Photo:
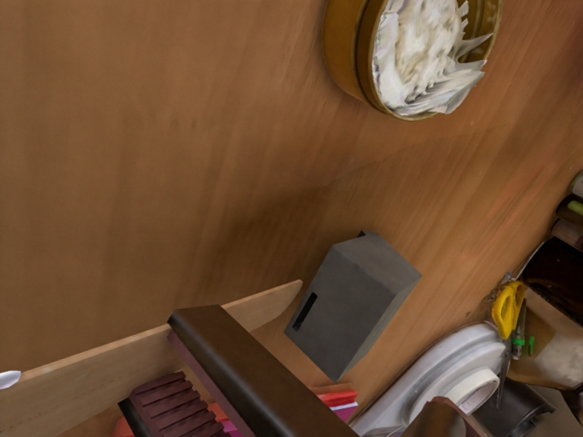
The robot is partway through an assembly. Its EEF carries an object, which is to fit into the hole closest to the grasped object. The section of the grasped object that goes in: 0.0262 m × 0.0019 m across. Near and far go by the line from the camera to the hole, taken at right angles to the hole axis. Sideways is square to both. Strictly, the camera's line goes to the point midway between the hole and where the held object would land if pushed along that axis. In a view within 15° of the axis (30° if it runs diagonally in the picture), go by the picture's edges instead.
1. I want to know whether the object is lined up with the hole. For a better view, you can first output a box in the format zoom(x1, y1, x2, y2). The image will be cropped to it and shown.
zoom(140, 190, 360, 410)
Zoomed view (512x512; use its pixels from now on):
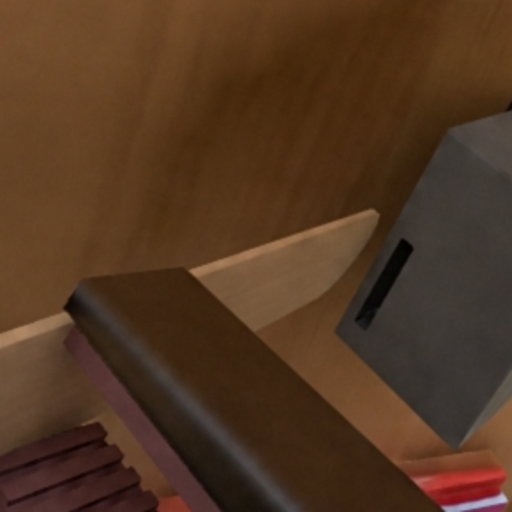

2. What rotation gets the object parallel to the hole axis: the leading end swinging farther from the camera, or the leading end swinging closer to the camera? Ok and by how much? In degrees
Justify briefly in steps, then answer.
Leading end at (359, 247)
50 mm back along its center line: (273, 285)
If it were straight, that would be at (218, 309)
The difference has a component of 52.0 px closer to the camera
At about 3.6 px/mm, that's 52.0 / 3.6 = 14.4 mm
Its tail end leans asin(14.4 / 50) = 17° that way, so its leading end points farther from the camera
Answer: Closer, 17°

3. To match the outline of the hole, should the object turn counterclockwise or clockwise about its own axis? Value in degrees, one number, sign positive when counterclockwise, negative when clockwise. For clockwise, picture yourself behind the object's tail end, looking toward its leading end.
+1

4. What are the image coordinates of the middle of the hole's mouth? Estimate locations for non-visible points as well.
(383, 285)

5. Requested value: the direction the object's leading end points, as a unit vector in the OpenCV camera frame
[0.34, 0.05, 0.94]

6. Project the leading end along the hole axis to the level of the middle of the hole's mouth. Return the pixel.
(364, 245)
